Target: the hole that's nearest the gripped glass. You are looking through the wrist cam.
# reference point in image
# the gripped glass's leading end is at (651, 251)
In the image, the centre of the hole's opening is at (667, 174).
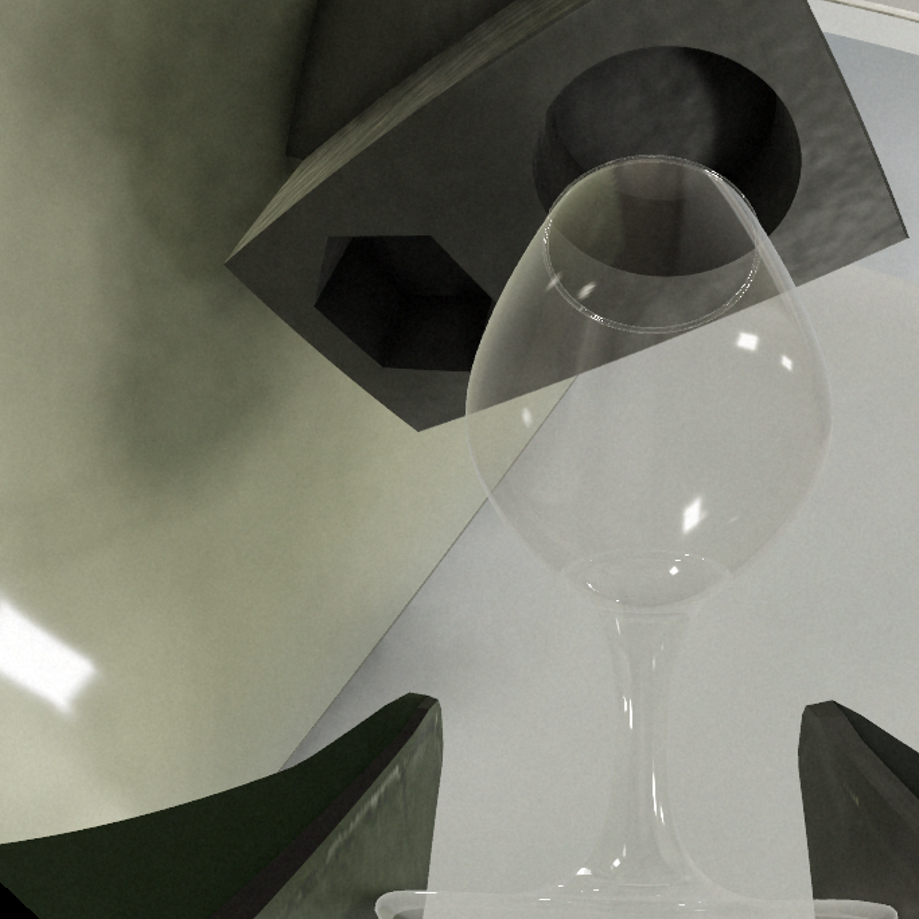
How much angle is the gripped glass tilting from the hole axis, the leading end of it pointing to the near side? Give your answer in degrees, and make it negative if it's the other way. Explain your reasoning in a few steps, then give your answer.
If it were straight, the gripped glass would be seen about 39° from end-on
It's seen about 37° from end-on
Its back end leans 39 - 37 = 2° to the near side, so its leading end points to the far side
Final answer: -2

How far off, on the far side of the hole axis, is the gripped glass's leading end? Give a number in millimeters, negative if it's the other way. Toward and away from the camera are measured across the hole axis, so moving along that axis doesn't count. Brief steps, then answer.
Leading end at (651, 251), hole at (667, 174)
Gap along the axis ≈ 8.9 mm
Pushed straight in, it lands at (652, 225)
Its miss has a component of 50.9 px to the far side
Scale that way ≈ 3.92 px/mm
Offset = 50.9 / 3.92 = 13.0 mm
Final answer: 13.0

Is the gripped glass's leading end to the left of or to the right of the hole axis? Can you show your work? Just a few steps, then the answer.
Leading end at (651, 251), hole at (667, 174)
Gap along the axis ≈ 8.9 mm
Pushed straight in, it lands at (652, 225)
Its miss has a component of 15.9 px left
Scale that way ≈ 4.74 px/mm
Offset = 15.9 / 4.74 = 3.4 mm
Final answer: Left

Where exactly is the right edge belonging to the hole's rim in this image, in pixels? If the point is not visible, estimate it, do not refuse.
(800, 173)
